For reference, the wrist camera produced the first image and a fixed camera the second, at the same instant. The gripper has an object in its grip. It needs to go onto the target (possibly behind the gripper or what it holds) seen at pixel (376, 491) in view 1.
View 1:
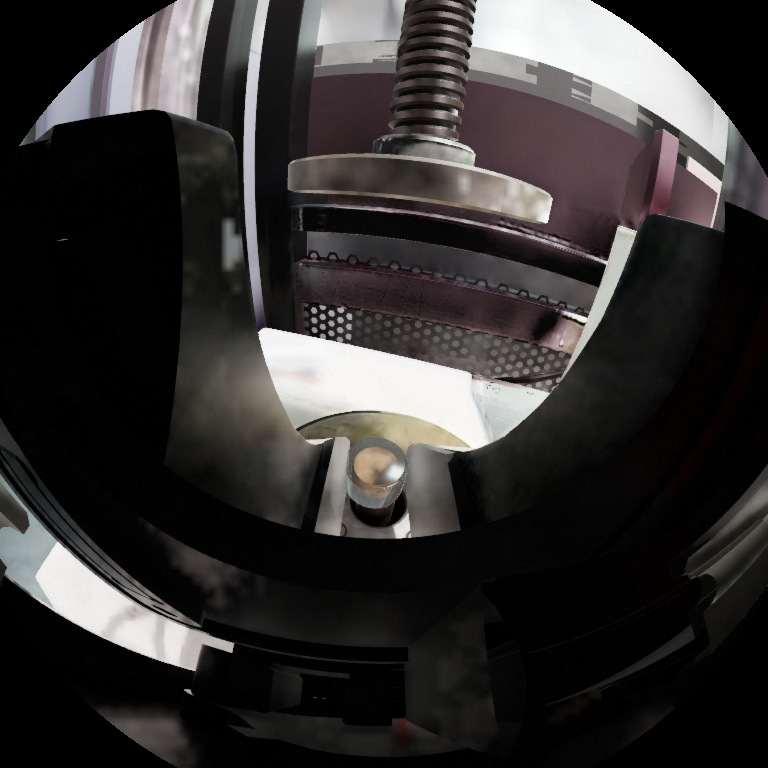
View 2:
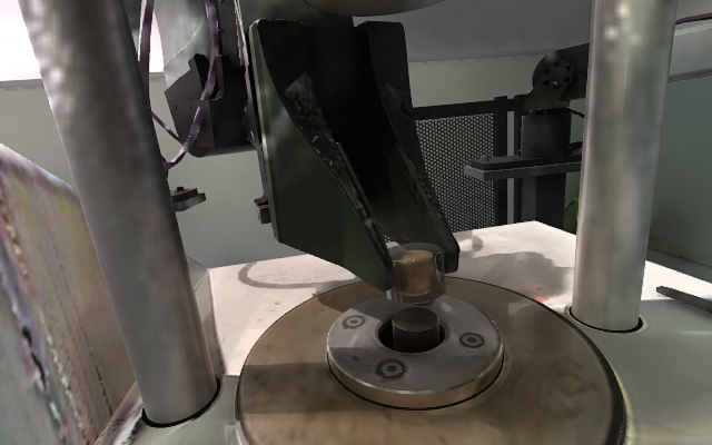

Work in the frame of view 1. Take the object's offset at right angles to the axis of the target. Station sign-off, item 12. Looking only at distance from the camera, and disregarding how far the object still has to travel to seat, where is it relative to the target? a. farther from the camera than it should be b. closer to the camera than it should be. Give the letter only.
b
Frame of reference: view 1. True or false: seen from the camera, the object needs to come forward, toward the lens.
False
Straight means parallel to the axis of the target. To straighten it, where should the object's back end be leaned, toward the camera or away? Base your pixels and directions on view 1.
It should be leaned away from the camera.
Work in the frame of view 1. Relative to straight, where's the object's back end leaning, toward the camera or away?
It's leaning toward the camera.
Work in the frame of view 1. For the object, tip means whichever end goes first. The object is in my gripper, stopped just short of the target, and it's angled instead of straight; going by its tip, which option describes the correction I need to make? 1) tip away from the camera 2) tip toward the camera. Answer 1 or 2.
2
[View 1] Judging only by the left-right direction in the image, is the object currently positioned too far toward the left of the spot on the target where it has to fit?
Yes
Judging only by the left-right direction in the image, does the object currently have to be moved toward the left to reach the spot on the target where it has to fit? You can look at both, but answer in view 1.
No
